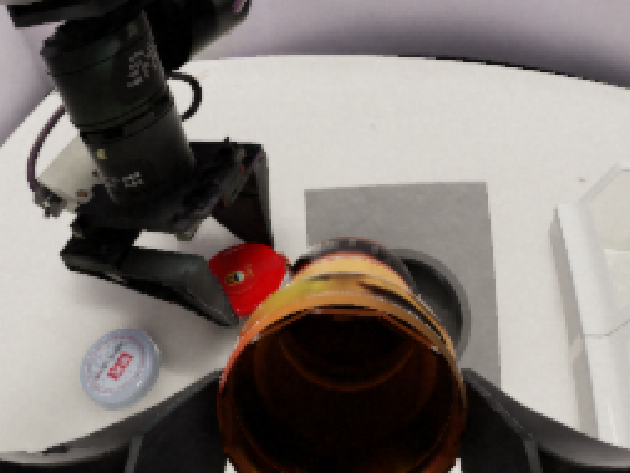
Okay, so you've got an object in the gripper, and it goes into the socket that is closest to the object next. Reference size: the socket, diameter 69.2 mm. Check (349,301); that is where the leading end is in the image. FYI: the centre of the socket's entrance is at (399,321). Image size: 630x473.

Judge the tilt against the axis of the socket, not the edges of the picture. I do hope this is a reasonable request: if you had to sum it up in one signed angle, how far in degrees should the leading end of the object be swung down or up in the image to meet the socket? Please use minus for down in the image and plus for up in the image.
-15°
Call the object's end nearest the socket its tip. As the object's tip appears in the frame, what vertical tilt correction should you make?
Tip tilted down
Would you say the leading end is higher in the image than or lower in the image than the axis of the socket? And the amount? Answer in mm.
10.0 mm higher
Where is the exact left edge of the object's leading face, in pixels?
(287,301)
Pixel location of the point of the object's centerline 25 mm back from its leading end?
(348,313)
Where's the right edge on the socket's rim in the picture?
(462,321)
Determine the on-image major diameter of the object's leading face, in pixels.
124
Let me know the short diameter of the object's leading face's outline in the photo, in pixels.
120
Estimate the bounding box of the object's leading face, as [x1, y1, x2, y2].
[287, 239, 411, 359]
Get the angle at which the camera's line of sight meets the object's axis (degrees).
13
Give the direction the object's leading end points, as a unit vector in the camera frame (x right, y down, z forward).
[-0.01, -0.31, 0.95]
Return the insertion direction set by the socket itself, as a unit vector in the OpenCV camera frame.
[0.00, -0.05, 1.00]
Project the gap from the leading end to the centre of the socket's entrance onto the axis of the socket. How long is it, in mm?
Unclear from nearly end-on: probably 1 to 29 mm. A look from the side would help.
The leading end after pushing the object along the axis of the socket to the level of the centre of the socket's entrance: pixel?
(349,302)
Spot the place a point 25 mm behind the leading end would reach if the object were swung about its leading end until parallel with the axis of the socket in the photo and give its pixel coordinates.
(348,298)
